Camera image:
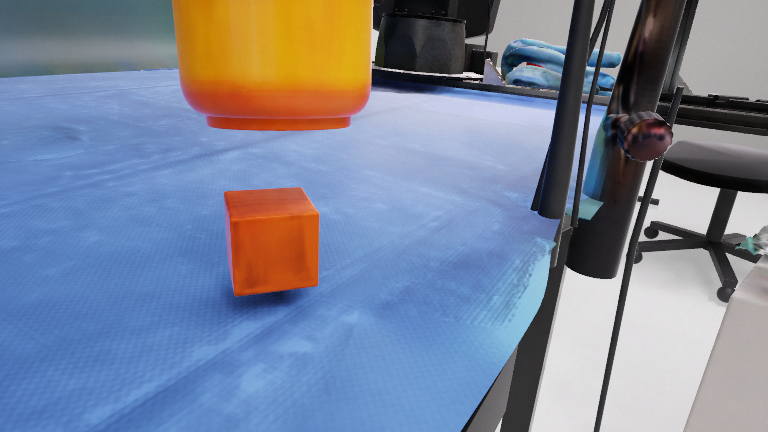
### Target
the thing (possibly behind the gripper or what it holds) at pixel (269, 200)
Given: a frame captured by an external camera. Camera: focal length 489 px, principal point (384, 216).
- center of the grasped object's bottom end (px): (280, 125)
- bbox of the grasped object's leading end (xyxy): [206, 121, 350, 131]
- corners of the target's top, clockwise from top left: (222, 190), (302, 185), (320, 212), (229, 219)
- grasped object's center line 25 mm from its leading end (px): (277, 28)
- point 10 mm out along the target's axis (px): (268, 169)
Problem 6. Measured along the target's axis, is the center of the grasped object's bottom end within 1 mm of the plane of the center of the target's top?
no
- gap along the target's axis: 24.8 mm
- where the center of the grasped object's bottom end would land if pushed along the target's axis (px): (282, 210)
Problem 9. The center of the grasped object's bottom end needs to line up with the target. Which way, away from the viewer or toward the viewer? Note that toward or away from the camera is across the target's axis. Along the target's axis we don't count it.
away
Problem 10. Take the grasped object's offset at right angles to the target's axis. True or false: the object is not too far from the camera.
True
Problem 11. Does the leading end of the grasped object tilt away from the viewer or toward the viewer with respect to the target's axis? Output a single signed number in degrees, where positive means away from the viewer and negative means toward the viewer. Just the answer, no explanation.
-8
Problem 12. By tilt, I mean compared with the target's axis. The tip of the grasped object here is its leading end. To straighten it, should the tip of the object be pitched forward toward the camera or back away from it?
The tip should be pitched back away from the camera.
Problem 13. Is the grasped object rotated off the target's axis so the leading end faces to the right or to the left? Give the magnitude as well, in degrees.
right, 1 degree
